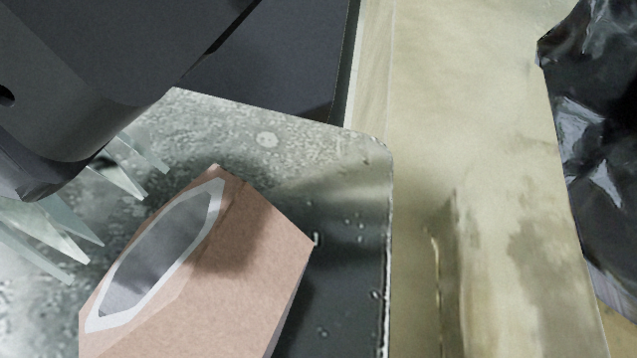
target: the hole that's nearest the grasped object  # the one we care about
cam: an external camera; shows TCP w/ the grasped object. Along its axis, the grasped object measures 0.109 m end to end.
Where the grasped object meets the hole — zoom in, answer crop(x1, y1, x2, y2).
crop(10, 48, 320, 358)
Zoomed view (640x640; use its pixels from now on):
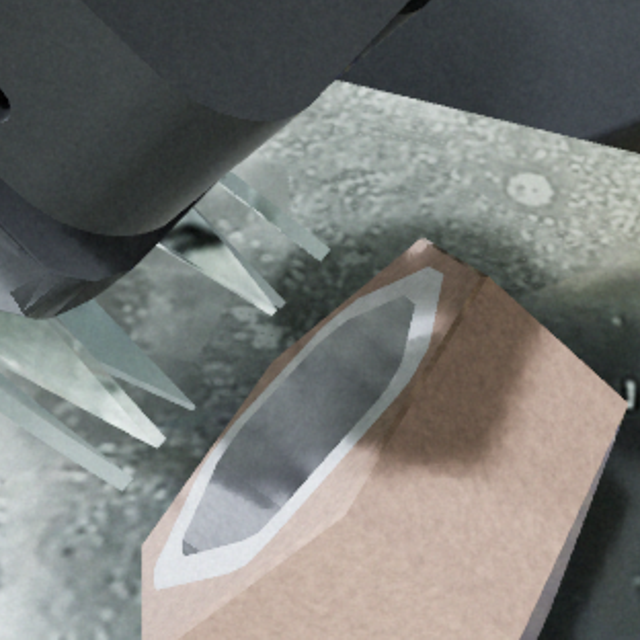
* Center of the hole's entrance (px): [299, 420]
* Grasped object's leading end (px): [232, 371]
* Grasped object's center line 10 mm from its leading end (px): [163, 321]
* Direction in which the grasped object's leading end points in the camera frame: [0.75, 0.62, 0.23]
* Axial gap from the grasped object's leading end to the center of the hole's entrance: 11.9 mm
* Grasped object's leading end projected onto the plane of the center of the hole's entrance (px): [305, 427]
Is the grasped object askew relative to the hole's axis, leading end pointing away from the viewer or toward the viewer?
Toward
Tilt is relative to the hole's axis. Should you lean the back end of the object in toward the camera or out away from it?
toward
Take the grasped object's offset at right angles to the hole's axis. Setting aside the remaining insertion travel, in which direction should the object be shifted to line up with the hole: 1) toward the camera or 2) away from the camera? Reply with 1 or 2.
2
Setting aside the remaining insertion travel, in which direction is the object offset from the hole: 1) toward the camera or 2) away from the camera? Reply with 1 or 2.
1
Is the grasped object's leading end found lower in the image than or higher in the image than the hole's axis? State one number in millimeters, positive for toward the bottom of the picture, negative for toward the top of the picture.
+0.2
